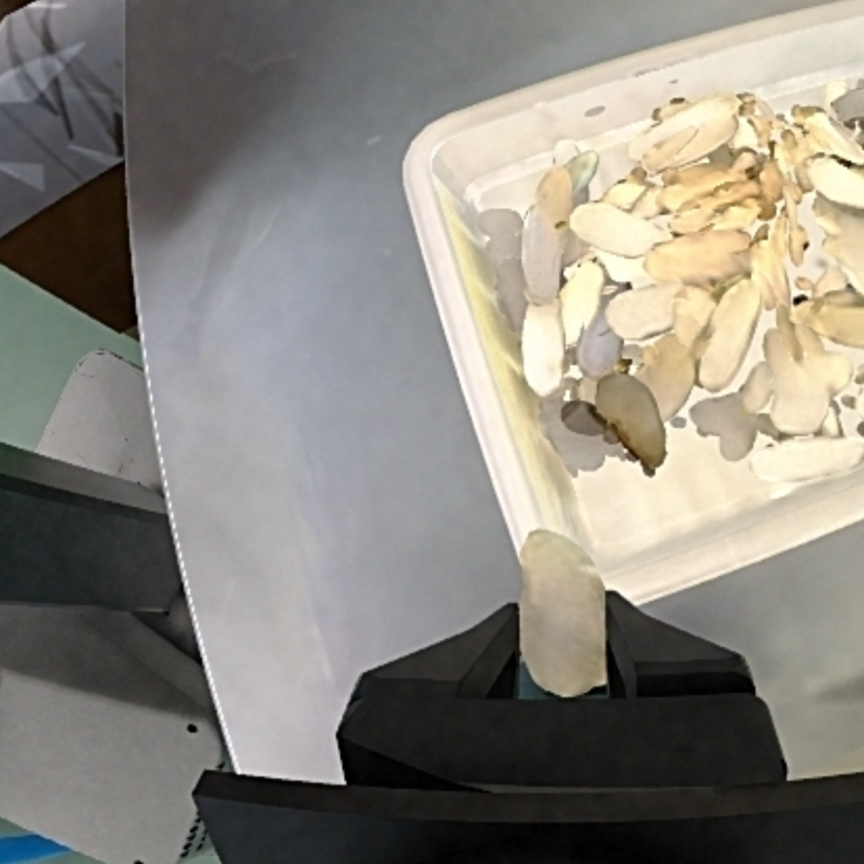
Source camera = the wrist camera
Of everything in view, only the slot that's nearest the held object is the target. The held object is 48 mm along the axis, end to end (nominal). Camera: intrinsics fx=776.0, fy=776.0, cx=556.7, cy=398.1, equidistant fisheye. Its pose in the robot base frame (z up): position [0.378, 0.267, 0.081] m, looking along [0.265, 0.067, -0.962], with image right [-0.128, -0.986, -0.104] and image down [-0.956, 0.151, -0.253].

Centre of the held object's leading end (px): (574, 696)
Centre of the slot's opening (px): (593, 690)
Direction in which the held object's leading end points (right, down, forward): [0.14, 0.99, 0.08]
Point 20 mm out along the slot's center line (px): (582, 629)
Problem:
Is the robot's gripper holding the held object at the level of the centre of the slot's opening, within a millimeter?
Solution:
Yes
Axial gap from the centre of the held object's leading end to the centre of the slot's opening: 1 mm
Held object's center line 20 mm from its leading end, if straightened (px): (562, 635)
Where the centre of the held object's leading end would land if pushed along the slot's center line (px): (574, 698)
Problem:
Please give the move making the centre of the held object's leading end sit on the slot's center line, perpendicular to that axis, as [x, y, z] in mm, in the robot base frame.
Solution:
[1.4, -5.1, -2.5]
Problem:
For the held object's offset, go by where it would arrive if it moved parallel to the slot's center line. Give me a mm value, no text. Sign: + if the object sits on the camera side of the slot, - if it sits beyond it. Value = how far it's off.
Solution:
2
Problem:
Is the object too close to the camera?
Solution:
Yes.
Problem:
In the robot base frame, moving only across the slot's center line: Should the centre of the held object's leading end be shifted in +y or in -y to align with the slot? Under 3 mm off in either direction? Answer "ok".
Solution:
-y
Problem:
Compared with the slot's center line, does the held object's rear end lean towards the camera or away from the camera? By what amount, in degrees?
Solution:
Away, 9.2°
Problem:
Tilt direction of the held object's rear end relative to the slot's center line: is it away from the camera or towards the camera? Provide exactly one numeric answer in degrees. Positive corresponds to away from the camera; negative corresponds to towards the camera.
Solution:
9.2
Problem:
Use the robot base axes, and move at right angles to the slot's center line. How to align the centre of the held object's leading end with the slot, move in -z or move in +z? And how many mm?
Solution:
-z, 3 mm
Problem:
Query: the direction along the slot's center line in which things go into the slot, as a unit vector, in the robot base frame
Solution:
[-0.87, 0.00, -0.49]
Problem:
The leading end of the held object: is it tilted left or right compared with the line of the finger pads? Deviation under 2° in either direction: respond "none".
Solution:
Right
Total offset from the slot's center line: 6 mm
